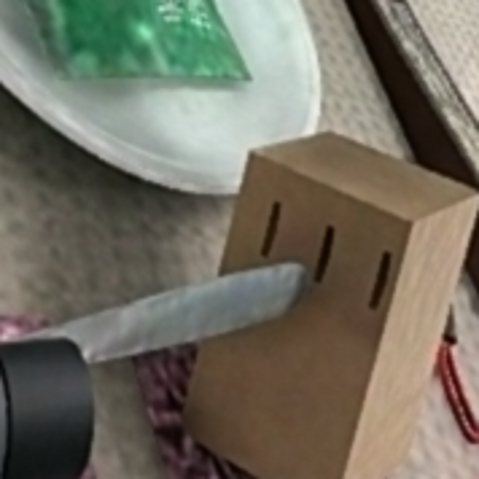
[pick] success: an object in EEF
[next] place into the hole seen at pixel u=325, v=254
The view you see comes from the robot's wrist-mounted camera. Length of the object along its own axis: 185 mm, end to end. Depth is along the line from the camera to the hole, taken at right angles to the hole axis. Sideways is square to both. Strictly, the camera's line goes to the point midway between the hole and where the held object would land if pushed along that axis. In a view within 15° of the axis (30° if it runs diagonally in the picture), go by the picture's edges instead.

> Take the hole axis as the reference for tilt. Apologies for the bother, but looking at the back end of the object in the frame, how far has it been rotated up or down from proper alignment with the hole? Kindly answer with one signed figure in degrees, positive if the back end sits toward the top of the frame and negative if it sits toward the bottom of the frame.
+6°
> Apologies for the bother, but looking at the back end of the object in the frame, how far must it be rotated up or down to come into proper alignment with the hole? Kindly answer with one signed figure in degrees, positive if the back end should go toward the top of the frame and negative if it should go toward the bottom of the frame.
-6°
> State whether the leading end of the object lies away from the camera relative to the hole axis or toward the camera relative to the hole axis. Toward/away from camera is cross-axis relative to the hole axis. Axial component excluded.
away
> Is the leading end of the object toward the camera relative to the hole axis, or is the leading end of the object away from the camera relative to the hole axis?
away
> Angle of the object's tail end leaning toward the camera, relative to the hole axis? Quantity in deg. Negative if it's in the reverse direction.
-8
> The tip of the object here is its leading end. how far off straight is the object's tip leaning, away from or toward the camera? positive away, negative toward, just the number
-8°
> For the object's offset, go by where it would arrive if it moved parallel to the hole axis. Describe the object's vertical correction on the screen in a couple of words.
Move it up
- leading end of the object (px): [307, 284]
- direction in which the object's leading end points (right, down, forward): [0.64, 0.05, 0.77]
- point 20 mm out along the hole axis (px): [280, 273]
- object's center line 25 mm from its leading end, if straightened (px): [249, 310]
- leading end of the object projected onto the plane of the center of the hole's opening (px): [316, 280]
